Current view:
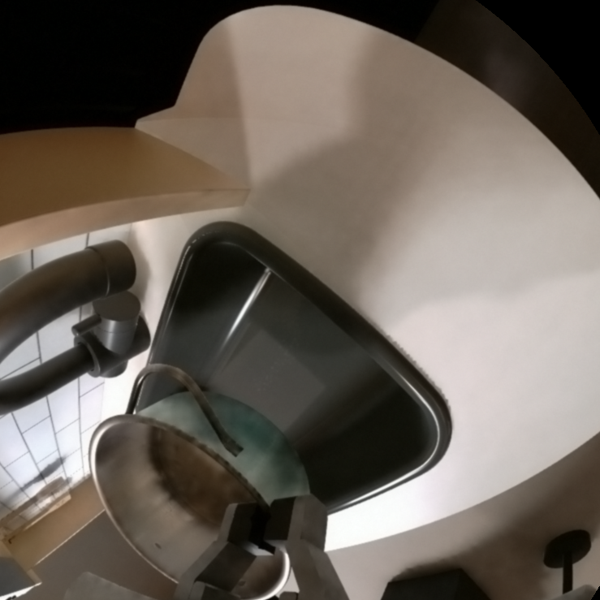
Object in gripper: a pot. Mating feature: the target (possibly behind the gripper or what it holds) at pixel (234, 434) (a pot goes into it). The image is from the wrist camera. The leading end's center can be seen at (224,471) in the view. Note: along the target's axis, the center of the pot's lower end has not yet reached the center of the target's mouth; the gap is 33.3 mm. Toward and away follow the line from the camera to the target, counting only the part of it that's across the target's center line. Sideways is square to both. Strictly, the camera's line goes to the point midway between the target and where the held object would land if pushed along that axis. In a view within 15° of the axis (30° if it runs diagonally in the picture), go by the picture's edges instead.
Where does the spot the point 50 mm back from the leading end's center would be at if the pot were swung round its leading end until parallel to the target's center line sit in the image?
(166,529)
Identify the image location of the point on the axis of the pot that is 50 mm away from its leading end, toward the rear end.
(173,524)
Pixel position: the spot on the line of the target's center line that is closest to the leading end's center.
(204,464)
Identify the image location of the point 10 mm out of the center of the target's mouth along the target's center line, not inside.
(226,442)
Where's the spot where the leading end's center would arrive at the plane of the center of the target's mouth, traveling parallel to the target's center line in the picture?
(254,438)
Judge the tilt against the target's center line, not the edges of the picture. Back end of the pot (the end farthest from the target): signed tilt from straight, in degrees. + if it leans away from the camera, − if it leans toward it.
-14°
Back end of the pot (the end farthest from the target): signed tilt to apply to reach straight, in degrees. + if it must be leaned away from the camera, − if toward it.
14°
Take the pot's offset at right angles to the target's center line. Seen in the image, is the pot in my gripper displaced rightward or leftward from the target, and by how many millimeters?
Rightward, 11.7 mm
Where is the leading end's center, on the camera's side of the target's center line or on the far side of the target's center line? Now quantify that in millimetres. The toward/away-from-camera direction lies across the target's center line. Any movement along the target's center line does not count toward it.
camera's side, 11.7 mm
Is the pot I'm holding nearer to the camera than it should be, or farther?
It's nearer than it should be.
